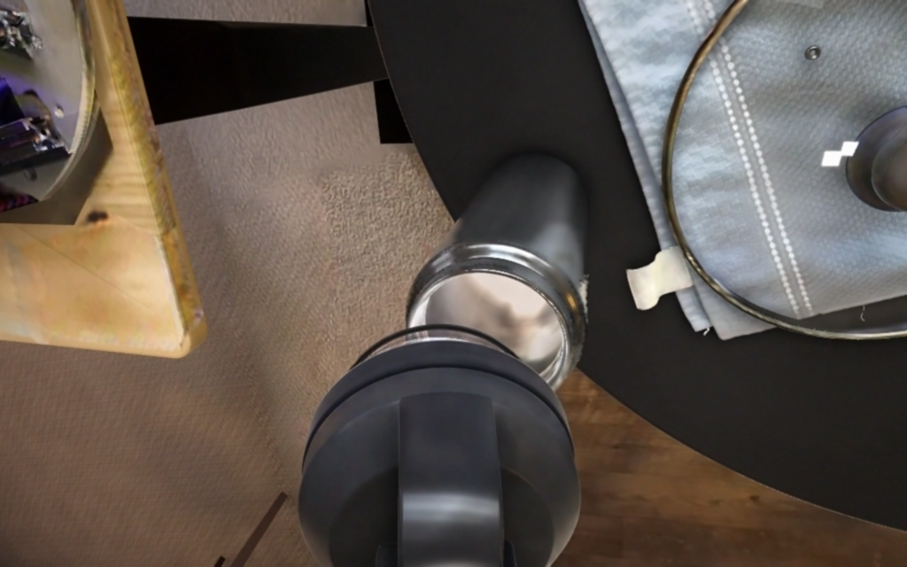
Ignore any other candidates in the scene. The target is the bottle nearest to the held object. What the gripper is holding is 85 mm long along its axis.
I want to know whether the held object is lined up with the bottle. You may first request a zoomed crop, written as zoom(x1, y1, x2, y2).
zoom(240, 87, 720, 567)
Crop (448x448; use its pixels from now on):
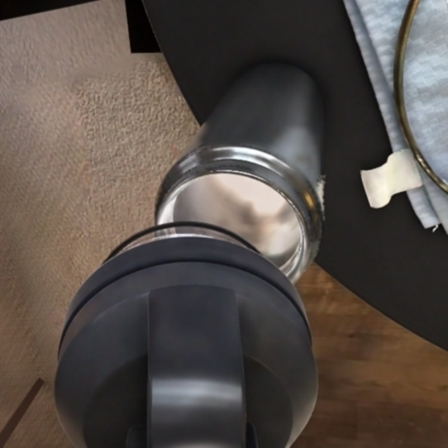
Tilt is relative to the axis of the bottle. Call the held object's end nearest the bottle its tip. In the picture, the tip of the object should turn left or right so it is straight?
right
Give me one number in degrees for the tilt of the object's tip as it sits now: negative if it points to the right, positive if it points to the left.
+14°
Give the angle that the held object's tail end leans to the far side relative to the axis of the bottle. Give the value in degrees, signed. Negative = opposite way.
-6
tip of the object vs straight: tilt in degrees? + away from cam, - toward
+6°
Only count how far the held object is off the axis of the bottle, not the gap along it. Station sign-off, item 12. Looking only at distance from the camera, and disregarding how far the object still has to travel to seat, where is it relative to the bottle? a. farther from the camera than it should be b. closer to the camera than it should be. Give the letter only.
b
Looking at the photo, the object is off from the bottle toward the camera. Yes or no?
Yes
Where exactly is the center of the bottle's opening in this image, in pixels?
[229, 242]
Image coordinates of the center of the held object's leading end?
[184, 302]
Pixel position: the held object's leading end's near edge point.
[210, 221]
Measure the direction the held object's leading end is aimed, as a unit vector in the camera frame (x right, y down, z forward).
[-0.05, -0.38, 0.92]
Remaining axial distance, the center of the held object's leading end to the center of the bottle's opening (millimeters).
59.1 mm
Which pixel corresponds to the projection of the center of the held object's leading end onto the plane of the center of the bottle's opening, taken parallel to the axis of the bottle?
[215, 225]
